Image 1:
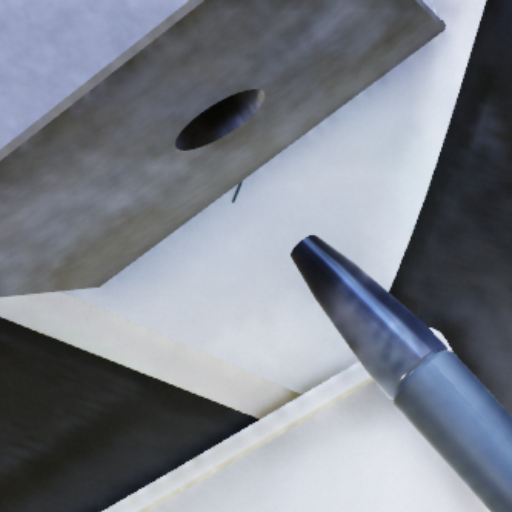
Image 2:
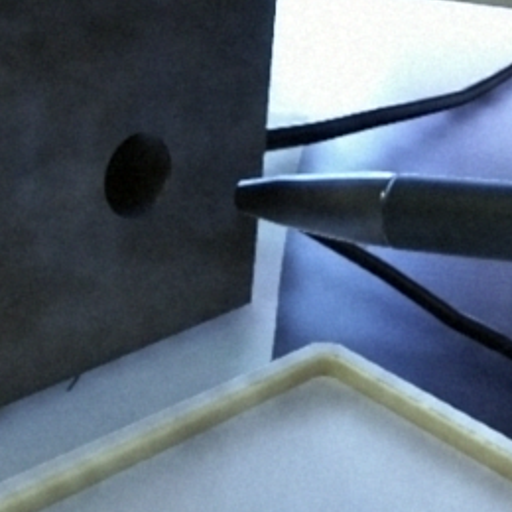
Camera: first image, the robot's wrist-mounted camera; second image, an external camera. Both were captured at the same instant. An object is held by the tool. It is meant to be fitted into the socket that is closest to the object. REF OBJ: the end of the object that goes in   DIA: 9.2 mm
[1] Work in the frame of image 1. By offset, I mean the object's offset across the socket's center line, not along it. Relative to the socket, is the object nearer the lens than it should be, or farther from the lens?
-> Nearer
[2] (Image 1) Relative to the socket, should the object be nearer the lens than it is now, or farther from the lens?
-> Farther
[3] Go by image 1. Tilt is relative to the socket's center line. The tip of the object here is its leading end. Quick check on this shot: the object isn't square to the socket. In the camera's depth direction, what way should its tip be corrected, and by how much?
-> Toward the camera, 12°
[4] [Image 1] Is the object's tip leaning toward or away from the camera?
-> It's leaning away from the camera.
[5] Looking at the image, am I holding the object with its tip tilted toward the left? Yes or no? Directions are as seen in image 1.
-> Yes
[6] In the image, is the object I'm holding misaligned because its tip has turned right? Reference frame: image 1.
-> No
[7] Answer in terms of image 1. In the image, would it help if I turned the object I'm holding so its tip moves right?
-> Yes
